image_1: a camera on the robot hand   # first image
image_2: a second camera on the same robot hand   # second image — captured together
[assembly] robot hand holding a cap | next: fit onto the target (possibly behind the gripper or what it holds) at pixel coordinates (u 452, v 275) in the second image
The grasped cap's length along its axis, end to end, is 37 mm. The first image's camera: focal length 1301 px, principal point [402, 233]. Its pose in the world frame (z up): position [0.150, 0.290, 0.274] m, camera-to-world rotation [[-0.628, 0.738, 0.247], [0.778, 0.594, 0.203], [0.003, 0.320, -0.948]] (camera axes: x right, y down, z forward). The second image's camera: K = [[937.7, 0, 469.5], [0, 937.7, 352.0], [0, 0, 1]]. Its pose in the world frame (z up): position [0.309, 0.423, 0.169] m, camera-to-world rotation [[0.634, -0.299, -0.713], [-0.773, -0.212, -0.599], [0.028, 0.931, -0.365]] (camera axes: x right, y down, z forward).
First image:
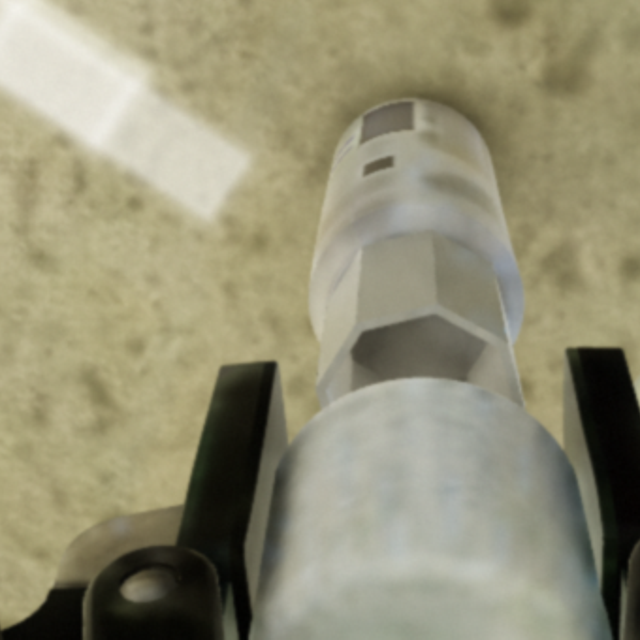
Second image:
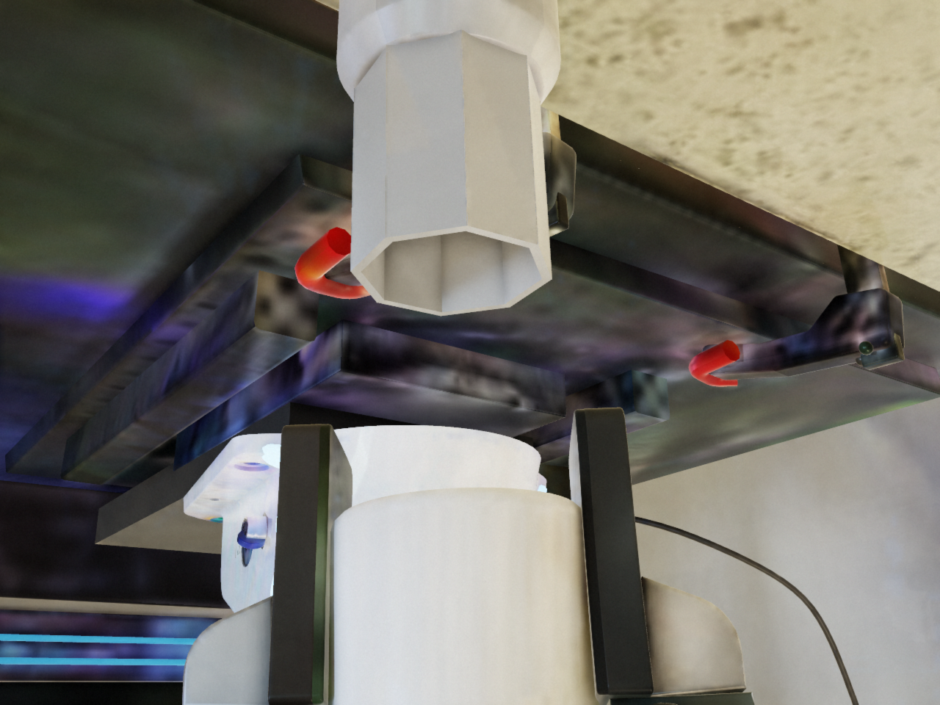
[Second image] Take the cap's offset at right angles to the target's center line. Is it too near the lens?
No
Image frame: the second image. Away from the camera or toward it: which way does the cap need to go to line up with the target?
toward
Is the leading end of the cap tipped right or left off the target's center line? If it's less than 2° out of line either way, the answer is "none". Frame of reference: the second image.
none
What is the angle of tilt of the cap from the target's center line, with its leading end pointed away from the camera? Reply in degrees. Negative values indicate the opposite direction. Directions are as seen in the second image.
1.2
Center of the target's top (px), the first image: [421, 401]
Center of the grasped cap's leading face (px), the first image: [425, 505]
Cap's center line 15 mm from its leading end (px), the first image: [425, 582]
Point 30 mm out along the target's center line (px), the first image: [425, 512]
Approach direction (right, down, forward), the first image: [0.00, -0.32, 0.95]
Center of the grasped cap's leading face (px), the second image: [459, 514]
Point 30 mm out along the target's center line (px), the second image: [457, 472]
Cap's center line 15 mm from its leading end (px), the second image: [463, 625]
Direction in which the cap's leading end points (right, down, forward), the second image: [-0.05, -0.92, 0.38]
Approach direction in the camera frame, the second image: [-0.03, -0.93, 0.37]
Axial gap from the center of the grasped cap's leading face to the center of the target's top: 35.0 mm
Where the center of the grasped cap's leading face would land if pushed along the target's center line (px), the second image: [453, 286]
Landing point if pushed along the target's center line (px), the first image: [420, 376]
